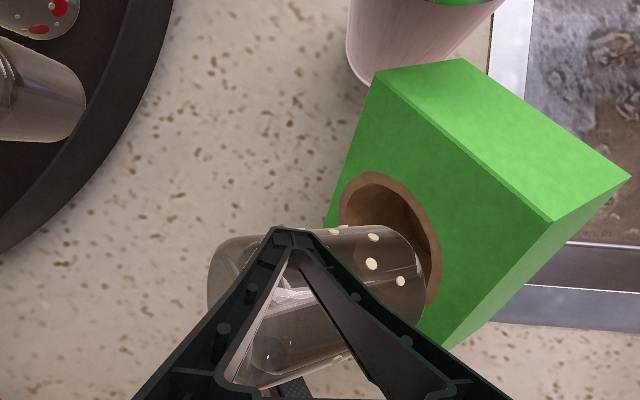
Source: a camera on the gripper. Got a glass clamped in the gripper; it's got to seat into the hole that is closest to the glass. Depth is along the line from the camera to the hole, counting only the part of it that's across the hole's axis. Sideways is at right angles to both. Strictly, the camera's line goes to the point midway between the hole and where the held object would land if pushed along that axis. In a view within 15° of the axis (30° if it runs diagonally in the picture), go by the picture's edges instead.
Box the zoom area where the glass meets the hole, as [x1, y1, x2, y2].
[210, 50, 560, 400]
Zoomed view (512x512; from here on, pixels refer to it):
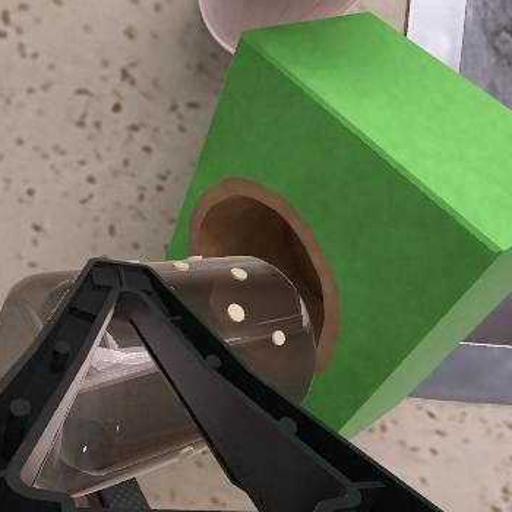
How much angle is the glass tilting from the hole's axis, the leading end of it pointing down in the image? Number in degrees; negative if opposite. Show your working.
Leading end at [256, 337]
30 mm back along its center line: [160, 357]
If it were straight, that would be at [164, 384]
The difference has a component of 25.9 px up in the image
At about 4.35 px/mm, that's 25.9 / 4.35 = 6.0 mm
Its back end leans asin(6.0 / 30) = 12° that way, so its leading end points down in the image
So: 12
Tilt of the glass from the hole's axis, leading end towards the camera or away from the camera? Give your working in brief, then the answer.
If it were straight, the glass would be seen about 55° from end-on
It's seen about 50° from end-on
Its back end leans 55 - 50 = 5° towards the camera, so its leading end points away from the camera
So: Away
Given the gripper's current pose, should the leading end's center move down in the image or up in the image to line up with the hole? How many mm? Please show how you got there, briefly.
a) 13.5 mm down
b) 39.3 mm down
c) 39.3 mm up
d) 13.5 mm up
Leading end at [256, 337], hole at [253, 281]
Gap along the axis ≈ 10.5 mm
Pushed straight in, it lands at [284, 322]
Its miss has a component of 50.1 px down in the image
Scale that way ≈ 3.7 px/mm
Offset = 50.1 / 3.7 = 13.5 mm
So: d
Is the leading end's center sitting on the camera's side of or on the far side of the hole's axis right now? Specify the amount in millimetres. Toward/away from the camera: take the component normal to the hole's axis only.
Camera's side, 3.9 mm
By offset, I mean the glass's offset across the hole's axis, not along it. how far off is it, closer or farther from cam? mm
closer, 3.9 mm
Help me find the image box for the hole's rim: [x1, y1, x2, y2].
[197, 194, 324, 365]
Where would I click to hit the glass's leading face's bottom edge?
[282, 419]
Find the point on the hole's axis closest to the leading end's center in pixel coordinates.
[225, 294]
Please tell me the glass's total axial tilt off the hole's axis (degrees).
13°
